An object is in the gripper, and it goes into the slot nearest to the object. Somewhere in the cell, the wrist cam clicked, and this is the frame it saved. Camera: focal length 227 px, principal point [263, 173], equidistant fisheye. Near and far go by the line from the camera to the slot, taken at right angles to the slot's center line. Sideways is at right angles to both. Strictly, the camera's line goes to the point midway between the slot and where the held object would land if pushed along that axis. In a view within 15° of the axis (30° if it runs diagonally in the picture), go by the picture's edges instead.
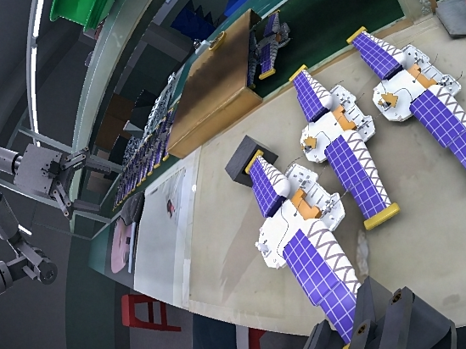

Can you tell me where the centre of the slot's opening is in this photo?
[251, 163]
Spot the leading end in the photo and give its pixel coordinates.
[253, 160]
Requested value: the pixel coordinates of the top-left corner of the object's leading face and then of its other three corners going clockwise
[258, 148], [262, 151], [248, 172], [244, 170]
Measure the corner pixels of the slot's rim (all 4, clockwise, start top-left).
[255, 150], [261, 153], [246, 175], [240, 173]
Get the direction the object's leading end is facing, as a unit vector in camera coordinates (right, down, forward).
[-0.29, -0.43, 0.86]
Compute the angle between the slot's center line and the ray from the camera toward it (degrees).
39
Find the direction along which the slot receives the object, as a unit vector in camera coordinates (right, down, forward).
[-0.47, -0.49, 0.73]
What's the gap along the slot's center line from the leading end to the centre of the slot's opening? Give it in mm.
Hard to tell from this far: roughly 0 to 13 mm. A closer look would settle it.
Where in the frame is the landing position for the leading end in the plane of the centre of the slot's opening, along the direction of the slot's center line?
[252, 160]
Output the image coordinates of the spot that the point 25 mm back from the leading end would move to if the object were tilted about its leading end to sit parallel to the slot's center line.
[260, 168]
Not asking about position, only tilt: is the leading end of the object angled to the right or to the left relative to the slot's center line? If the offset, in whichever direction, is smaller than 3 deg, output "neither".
Right
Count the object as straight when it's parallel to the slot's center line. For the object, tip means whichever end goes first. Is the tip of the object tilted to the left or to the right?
The tip is tilted to the right.
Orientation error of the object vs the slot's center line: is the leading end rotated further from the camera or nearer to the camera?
Further
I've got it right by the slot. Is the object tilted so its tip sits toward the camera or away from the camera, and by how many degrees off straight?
Tip away from the camera, 12°
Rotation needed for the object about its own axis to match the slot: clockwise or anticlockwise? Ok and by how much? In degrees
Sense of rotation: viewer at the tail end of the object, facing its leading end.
1 deg clockwise
